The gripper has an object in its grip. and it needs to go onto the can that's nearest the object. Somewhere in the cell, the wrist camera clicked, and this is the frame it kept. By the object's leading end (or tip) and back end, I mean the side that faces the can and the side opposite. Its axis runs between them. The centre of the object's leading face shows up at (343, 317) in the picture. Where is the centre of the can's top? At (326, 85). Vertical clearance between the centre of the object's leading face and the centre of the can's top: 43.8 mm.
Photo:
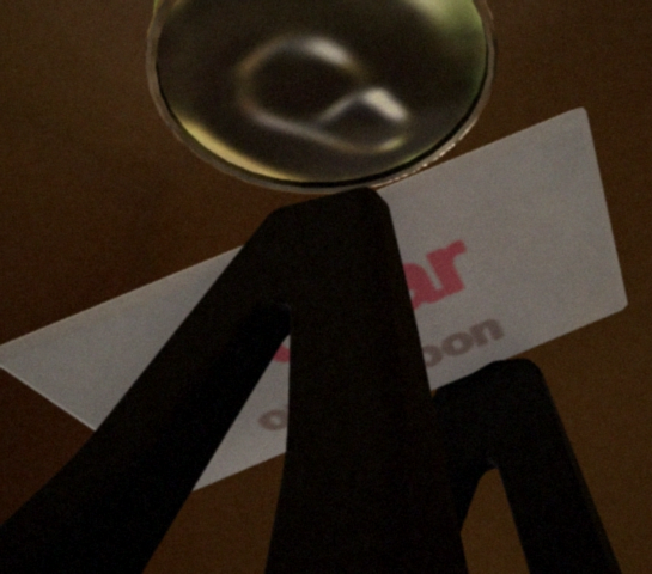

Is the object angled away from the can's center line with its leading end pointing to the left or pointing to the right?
left
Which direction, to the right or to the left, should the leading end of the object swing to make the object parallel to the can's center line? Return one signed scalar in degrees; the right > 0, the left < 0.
+9
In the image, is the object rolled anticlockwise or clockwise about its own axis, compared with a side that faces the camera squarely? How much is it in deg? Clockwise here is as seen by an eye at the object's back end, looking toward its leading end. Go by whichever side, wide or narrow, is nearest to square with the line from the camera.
anticlockwise, 11°
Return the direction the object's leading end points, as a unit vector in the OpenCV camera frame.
[-0.25, -0.70, 0.67]
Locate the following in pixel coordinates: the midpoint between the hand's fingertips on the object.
(424, 296)
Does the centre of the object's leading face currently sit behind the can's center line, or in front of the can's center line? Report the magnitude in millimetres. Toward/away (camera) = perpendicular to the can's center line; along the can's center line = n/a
behind, 0.4 mm
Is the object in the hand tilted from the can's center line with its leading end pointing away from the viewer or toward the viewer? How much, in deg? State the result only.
away, 12°
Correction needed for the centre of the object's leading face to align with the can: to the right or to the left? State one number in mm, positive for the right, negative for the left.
+0.3
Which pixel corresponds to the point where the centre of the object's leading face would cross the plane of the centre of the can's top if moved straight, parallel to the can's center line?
(324, 87)
